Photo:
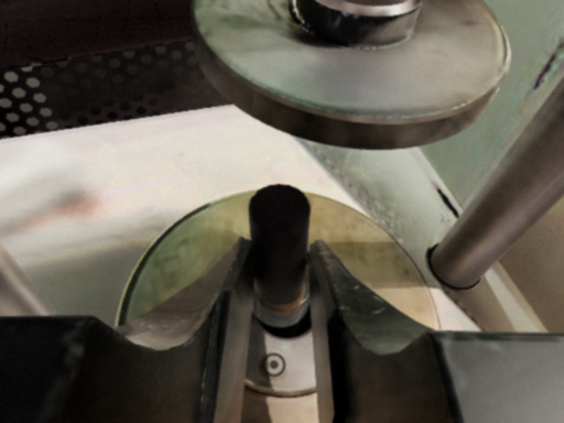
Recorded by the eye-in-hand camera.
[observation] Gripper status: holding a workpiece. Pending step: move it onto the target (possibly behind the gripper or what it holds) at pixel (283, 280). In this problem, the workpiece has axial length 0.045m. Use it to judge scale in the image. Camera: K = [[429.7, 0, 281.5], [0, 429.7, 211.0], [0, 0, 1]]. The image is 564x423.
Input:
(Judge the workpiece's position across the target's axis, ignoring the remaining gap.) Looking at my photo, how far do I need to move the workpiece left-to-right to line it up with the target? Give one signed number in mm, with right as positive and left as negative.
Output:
+1.1 mm
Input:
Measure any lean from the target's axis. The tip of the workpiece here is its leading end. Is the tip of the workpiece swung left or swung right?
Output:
It's swung right.
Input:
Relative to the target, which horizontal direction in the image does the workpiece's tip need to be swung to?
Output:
Left
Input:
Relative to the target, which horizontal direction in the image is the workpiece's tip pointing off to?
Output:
Right
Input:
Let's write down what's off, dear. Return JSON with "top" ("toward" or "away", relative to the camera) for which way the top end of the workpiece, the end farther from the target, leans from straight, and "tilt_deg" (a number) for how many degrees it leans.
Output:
{"top": "away", "tilt_deg": 2}
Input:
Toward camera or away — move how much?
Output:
4.6 mm away from the camera.
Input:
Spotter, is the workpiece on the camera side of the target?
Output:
Yes
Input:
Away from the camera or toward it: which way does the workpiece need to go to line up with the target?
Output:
away
